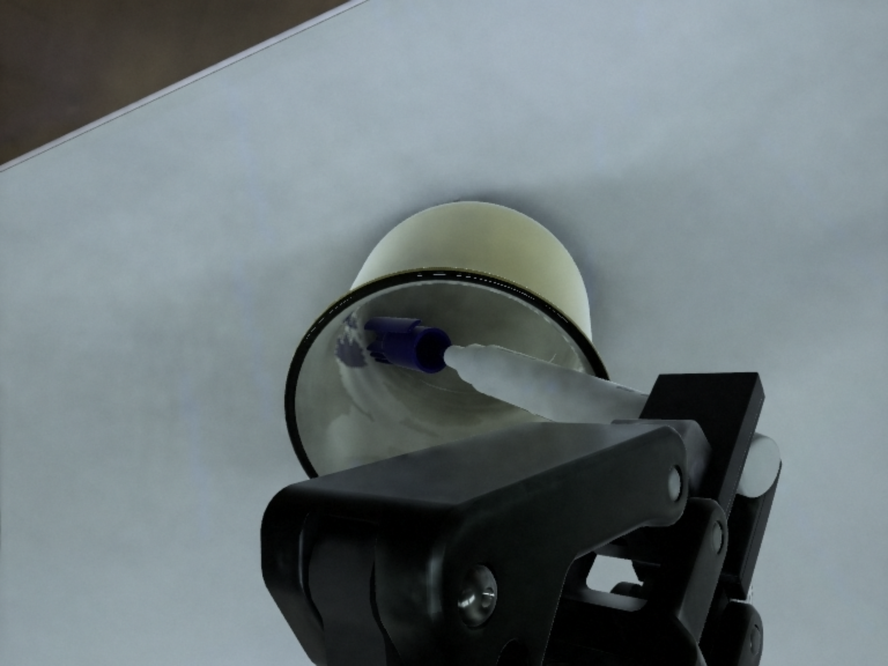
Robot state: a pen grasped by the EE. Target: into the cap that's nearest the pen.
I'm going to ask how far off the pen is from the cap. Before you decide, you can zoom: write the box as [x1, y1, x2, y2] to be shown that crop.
[390, 290, 510, 410]
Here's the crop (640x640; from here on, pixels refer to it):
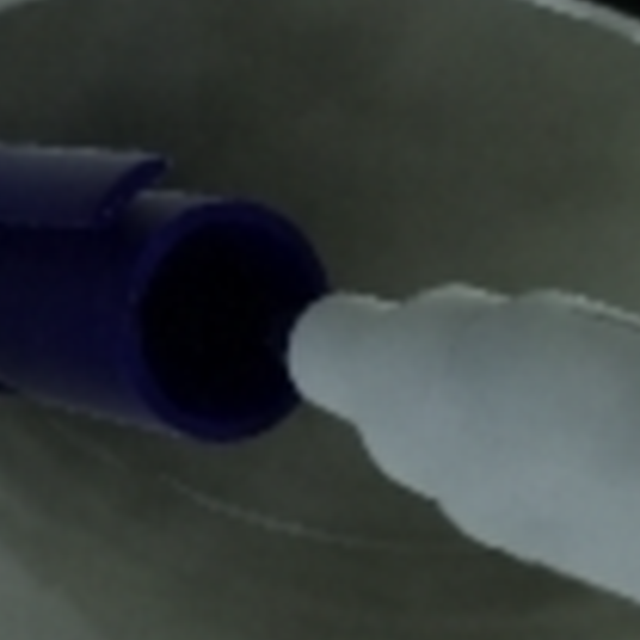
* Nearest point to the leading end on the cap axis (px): [272, 328]
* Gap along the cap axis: 5 mm
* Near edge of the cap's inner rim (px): [140, 306]
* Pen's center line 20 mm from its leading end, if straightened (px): [447, 355]
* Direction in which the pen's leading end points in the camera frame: [-0.52, -0.17, 0.84]
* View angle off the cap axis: 30°
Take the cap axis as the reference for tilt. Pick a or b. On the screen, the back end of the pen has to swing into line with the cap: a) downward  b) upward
b
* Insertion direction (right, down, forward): [-0.51, -0.06, 0.86]
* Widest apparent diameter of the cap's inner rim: 204 px
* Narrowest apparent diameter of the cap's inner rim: 176 px
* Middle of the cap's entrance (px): [229, 321]
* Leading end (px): [275, 327]
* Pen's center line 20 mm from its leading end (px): [450, 391]
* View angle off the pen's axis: 33°
